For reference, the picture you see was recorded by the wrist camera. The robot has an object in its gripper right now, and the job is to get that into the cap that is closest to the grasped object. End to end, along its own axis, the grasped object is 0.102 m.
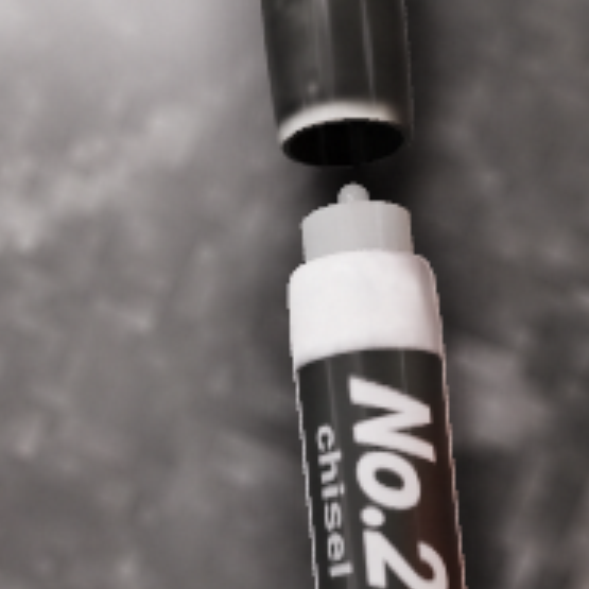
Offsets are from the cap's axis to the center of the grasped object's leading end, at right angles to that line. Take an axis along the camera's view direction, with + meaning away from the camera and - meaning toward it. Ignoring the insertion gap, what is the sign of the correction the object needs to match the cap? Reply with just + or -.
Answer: -
